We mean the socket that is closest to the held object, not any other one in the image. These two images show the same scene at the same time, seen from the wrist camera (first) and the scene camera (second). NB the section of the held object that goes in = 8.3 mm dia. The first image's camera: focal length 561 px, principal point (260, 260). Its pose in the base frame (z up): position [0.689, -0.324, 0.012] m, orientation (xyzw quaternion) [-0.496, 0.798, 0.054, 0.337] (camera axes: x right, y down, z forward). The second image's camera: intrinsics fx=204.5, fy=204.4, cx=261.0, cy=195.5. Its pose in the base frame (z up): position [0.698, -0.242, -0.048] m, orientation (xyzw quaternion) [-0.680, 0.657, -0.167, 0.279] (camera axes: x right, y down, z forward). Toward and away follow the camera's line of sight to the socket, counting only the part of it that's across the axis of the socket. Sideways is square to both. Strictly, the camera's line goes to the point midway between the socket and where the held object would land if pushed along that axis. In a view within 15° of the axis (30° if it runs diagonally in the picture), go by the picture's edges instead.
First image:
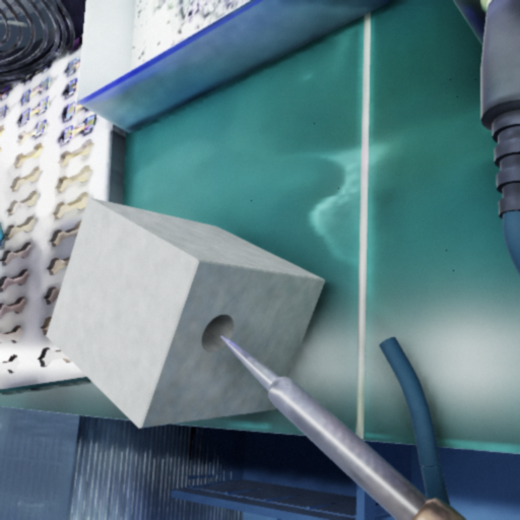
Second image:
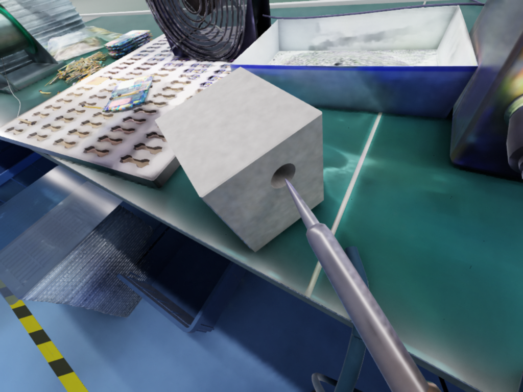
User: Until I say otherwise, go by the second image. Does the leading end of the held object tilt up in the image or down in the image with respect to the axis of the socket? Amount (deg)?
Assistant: Up, 14 degrees
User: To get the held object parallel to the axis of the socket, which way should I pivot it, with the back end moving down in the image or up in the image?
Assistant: Up
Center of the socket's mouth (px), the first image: (218, 333)
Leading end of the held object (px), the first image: (221, 336)
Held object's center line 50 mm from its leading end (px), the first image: (362, 463)
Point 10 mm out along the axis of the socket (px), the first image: (241, 349)
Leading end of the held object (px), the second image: (285, 178)
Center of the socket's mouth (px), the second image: (283, 176)
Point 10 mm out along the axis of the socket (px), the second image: (300, 192)
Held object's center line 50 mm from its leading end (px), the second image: (368, 319)
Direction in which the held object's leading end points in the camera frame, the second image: [-0.40, -0.80, 0.44]
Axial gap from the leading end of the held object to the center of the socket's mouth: 1.3 mm
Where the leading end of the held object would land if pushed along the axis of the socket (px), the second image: (283, 176)
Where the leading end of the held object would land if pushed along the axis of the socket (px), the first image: (218, 334)
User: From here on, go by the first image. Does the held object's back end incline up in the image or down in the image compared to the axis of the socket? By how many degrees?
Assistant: Down, 7 degrees
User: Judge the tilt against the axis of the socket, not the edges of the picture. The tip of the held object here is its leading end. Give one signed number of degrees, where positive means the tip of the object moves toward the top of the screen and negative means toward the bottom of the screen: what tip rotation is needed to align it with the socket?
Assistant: -7
